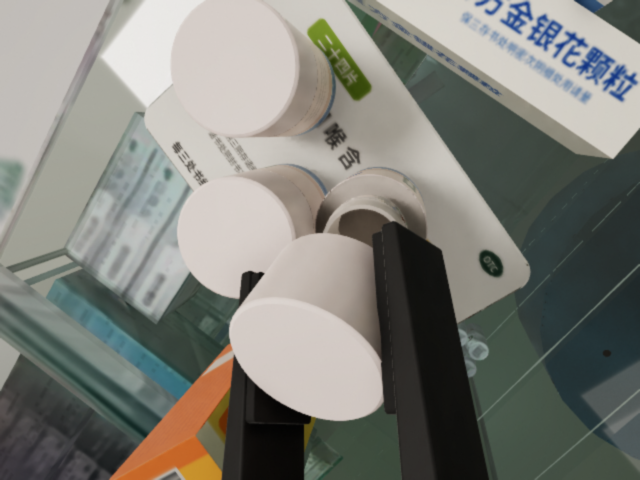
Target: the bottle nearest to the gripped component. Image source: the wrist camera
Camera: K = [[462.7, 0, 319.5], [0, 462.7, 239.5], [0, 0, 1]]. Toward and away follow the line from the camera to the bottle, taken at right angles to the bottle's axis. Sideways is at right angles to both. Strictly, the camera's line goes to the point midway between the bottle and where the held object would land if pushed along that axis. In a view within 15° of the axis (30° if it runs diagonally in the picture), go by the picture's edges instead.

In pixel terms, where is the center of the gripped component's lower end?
[340, 293]

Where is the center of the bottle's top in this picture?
[362, 246]

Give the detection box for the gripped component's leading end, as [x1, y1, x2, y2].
[275, 232, 413, 346]

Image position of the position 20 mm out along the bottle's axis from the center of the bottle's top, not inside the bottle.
[354, 264]

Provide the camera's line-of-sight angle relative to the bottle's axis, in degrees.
15°

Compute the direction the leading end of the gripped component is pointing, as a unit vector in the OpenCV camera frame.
[0.37, -0.55, 0.75]

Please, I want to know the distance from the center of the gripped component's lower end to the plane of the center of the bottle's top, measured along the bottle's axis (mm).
18.5 mm

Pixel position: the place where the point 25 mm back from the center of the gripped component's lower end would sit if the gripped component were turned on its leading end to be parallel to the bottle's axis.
[323, 330]

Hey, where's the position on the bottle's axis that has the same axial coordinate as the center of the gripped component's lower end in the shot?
[355, 262]

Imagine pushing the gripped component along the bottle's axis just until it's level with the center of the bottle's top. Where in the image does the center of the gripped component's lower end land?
[349, 274]

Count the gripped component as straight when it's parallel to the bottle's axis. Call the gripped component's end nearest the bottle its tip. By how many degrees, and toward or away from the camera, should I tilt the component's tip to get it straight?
25 degrees, away from the camera.

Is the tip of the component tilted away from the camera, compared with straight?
No

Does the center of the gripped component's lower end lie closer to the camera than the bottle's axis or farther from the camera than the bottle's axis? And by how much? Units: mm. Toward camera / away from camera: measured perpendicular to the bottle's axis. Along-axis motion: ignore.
farther, 9.8 mm

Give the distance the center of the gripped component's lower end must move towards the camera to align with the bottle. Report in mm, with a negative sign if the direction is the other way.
9.8
